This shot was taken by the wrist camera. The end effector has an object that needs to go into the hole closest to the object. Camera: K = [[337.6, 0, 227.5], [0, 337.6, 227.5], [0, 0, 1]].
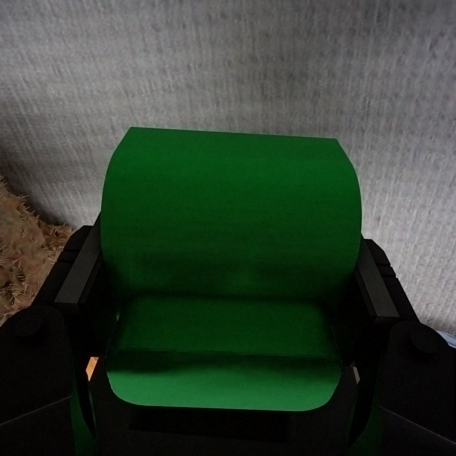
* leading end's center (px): (223, 329)
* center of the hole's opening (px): (218, 364)
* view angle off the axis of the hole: 30°
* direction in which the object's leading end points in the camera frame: [-0.06, 0.80, 0.60]
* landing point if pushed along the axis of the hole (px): (219, 377)
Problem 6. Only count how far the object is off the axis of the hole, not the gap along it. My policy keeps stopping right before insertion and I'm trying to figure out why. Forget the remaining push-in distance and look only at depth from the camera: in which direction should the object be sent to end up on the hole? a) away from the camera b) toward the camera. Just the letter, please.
a
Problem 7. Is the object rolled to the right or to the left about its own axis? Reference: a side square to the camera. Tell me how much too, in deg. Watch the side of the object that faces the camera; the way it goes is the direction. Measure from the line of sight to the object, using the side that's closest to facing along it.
2° right
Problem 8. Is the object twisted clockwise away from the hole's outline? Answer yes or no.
No
